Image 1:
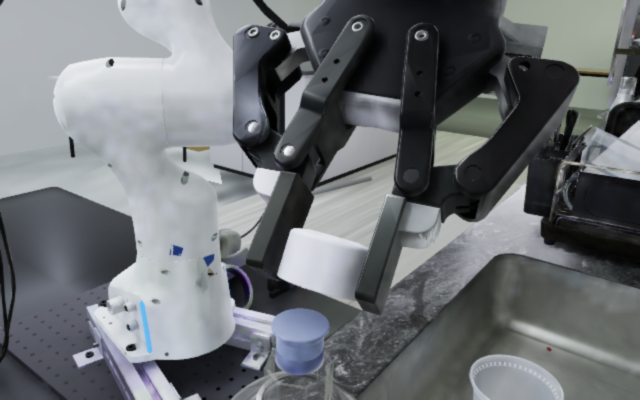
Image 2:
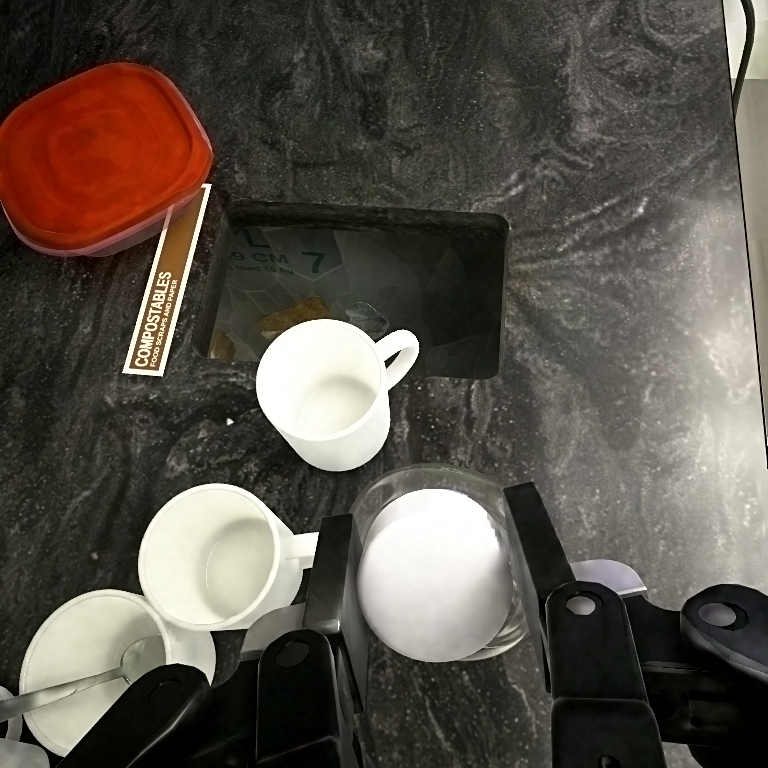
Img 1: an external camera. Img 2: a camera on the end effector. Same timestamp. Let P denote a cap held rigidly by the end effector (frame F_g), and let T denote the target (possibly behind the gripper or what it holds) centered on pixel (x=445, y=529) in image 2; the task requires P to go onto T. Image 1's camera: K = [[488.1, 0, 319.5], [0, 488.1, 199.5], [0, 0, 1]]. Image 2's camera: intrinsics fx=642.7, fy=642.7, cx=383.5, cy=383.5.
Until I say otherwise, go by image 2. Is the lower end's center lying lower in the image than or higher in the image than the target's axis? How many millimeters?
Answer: 8.0 mm lower
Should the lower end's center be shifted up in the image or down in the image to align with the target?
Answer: Up
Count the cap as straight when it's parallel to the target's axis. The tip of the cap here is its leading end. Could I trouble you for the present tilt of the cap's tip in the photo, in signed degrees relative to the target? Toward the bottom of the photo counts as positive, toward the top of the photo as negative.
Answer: -26.8°
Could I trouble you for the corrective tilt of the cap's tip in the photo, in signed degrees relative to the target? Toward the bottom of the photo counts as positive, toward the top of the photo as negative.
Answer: +26.8°
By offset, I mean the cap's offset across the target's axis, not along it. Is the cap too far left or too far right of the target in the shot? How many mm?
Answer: Left, 3.0 mm
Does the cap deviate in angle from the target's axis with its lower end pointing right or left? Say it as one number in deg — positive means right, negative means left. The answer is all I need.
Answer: 1.4
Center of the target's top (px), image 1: (300, 323)
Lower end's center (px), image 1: (320, 287)
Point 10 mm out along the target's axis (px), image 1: (300, 298)
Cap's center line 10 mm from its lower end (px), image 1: (327, 260)
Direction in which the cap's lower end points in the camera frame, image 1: [-0.27, 0.96, -0.06]
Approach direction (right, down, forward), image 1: [-0.02, 0.94, 0.33]
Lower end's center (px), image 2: (434, 557)
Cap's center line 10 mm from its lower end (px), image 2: (434, 575)
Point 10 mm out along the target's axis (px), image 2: (446, 523)
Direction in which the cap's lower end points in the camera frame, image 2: [0.08, -0.09, 0.99]
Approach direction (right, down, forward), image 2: [0.07, 0.37, 0.93]
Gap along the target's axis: 11.6 mm
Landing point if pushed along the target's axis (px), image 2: (434, 563)
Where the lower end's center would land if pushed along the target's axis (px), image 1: (319, 315)
